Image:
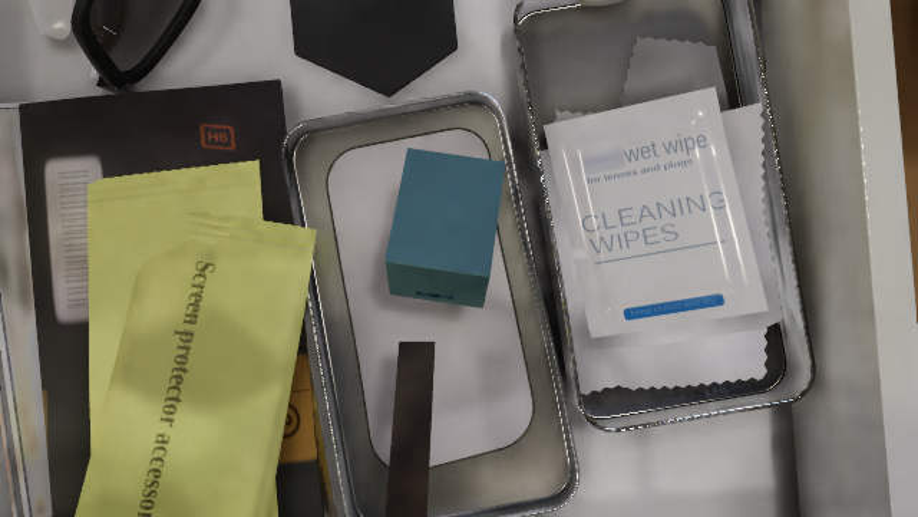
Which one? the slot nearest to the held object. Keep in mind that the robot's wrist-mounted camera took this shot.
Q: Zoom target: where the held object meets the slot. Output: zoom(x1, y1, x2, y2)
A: zoom(290, 237, 570, 517)
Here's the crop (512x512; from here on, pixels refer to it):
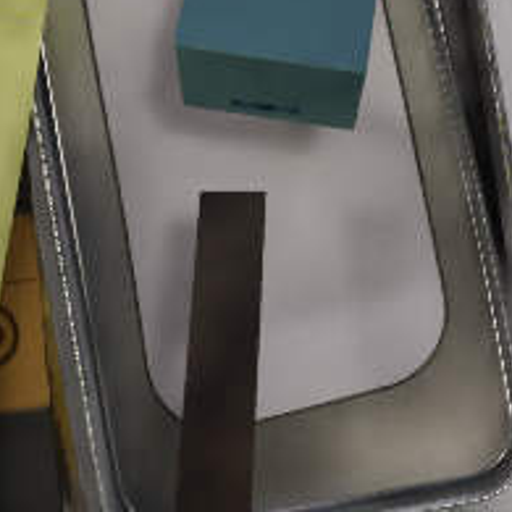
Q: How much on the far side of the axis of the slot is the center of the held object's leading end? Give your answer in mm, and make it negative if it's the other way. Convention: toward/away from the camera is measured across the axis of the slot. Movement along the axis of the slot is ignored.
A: -5.7
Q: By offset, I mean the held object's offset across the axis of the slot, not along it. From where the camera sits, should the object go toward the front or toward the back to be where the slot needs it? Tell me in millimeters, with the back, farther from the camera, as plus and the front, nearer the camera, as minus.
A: +5.7 mm
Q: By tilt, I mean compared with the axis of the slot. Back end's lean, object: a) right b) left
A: a
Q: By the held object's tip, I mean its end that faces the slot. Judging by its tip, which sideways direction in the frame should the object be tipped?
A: Right
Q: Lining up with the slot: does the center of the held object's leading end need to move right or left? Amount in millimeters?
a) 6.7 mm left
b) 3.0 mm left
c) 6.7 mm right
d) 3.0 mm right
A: d
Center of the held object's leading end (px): [233, 191]
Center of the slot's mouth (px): [266, 107]
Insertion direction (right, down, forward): [0.14, -0.91, 0.40]
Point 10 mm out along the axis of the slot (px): [256, 163]
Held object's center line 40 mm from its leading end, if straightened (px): [187, 453]
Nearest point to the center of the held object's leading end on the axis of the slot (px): [250, 204]
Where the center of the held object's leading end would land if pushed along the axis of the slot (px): [250, 92]
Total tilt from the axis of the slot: 6.5°
